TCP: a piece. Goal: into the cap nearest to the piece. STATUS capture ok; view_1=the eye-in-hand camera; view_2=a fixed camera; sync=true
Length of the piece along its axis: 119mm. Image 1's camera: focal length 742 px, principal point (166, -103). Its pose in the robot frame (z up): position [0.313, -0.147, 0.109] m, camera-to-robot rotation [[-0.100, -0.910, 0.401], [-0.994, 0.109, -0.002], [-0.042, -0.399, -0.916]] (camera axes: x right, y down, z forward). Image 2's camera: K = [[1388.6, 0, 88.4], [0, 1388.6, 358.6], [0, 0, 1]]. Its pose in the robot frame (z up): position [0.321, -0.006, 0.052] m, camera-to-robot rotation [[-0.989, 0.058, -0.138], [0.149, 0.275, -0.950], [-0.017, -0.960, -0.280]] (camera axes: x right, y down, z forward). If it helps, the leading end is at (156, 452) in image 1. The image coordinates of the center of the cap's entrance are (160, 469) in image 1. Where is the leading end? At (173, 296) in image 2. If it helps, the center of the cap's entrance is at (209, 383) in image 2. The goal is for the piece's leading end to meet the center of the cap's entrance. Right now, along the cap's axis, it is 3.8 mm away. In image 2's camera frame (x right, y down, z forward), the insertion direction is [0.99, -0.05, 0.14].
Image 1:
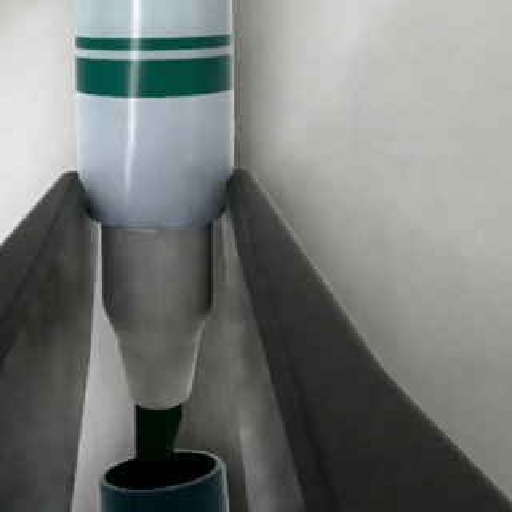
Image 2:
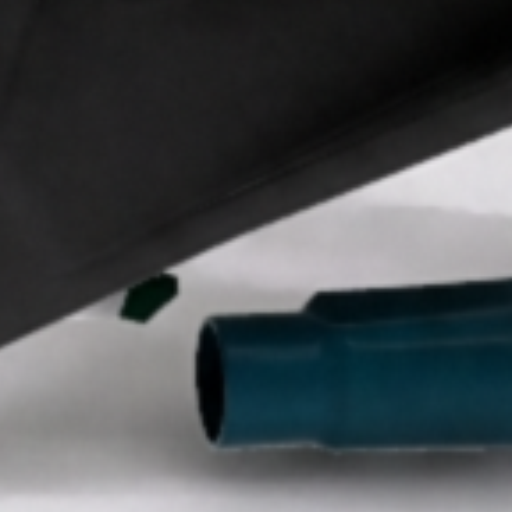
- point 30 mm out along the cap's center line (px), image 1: (137, 179)
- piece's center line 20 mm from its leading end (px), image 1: (154, 242)
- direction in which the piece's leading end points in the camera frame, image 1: [0.02, 0.99, -0.13]
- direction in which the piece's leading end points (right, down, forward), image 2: [0.96, 0.23, 0.12]
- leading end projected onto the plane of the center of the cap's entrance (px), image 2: (210, 295)
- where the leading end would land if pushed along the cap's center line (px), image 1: (160, 498)
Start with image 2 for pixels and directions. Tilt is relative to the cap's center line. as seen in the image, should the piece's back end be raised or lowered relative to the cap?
it should be lowered.
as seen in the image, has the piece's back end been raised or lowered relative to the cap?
it's been raised.
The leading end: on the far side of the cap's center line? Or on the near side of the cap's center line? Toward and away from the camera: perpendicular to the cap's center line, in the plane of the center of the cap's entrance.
near side
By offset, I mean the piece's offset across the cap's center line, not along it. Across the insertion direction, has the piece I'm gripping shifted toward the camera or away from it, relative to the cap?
It has shifted toward the camera.
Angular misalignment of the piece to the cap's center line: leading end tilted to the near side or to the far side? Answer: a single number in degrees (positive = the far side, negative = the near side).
-1.0
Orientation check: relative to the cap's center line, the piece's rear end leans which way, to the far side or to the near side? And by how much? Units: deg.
far side, 1.0 degrees
